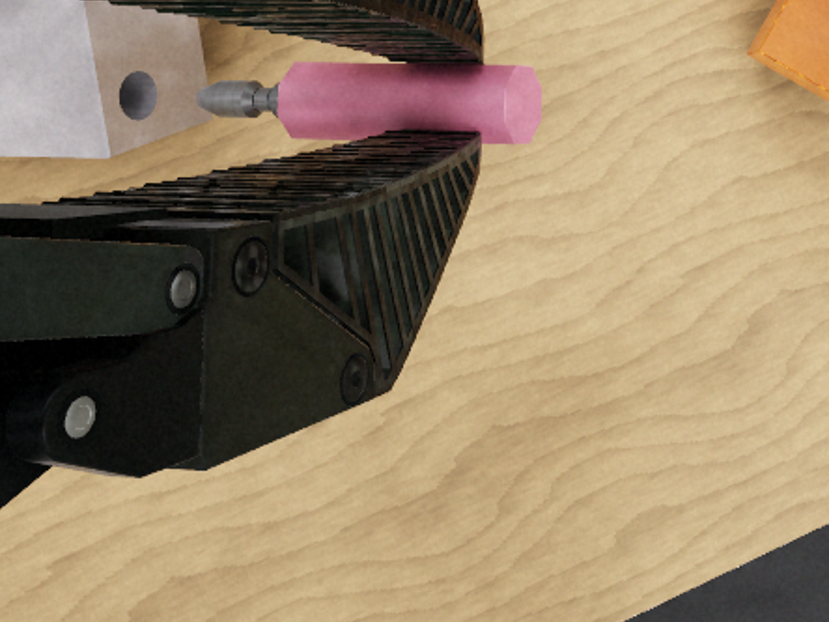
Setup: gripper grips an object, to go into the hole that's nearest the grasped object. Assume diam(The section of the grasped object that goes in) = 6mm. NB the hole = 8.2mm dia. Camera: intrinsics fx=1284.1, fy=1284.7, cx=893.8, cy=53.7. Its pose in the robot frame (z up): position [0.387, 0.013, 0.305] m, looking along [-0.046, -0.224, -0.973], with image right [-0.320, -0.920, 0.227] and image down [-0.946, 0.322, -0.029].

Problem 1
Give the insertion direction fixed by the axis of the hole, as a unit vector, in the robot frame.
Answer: [0.31, 0.86, -0.41]
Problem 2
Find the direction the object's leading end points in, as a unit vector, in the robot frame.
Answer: [0.32, 0.86, -0.41]
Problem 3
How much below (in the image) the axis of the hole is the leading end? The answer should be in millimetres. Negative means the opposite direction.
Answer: +0.3
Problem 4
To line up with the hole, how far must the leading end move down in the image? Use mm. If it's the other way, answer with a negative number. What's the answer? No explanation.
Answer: -0.3
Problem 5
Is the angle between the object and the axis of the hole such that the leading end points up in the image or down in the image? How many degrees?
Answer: Up, 1 degree
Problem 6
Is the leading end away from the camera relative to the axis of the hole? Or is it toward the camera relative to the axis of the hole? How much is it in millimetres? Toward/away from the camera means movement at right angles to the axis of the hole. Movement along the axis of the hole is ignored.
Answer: Toward, 3.8 mm
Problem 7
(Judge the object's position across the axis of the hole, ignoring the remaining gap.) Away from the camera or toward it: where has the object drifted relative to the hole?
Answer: Toward it
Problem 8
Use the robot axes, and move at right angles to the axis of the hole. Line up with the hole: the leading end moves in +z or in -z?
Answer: -z
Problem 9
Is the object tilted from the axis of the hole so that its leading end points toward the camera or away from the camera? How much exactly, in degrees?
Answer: 0 degrees
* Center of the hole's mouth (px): (138, 95)
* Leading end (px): (201, 98)
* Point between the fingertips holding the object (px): (454, 103)
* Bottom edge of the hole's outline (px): (137, 120)
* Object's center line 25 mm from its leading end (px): (341, 101)
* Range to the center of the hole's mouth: 24.7 cm
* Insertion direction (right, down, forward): [-0.98, 0.00, 0.20]
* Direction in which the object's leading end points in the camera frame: [-0.98, -0.01, 0.19]
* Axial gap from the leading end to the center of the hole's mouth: 15.2 mm
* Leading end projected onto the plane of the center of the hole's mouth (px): (120, 97)
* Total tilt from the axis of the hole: 1 degree
